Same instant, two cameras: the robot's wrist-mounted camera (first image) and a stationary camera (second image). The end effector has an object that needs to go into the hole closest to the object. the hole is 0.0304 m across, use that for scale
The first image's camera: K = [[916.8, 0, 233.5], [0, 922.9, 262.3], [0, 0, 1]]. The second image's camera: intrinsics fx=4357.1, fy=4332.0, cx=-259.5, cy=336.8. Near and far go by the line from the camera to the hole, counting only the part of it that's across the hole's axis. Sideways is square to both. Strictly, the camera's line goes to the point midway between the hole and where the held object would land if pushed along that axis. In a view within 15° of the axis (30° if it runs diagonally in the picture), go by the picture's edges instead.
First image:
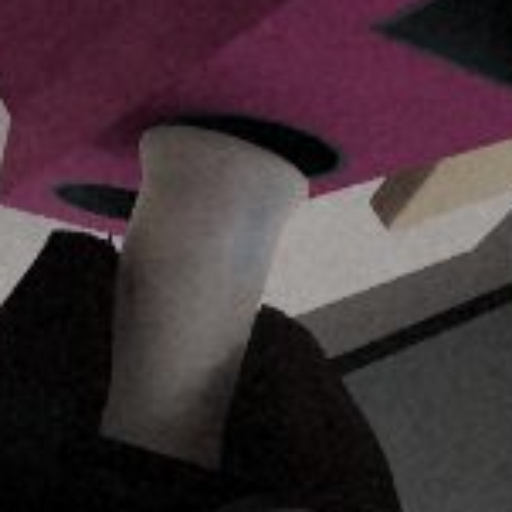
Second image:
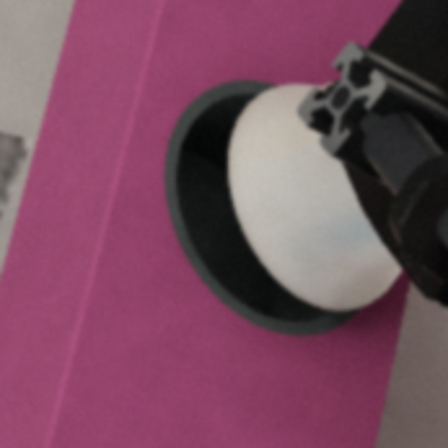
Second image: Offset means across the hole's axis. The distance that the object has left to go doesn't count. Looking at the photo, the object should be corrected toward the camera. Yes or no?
Yes
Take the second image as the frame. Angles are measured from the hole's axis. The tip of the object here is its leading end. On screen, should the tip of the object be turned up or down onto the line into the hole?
down
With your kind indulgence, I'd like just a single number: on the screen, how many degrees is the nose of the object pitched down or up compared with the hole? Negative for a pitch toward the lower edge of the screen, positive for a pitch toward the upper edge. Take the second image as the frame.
+3°
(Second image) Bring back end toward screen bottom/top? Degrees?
Toward screen top, 3°
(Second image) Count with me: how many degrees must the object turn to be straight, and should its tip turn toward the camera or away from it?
7 degrees, away from the camera.
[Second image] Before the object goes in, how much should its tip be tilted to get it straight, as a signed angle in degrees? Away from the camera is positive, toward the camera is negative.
+7°
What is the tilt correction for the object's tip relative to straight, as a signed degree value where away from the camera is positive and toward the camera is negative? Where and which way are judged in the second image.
+7°
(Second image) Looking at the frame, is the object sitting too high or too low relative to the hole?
Too low
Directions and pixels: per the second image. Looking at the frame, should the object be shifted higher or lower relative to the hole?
Higher
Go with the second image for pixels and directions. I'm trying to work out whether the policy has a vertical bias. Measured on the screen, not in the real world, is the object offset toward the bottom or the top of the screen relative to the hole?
Bottom
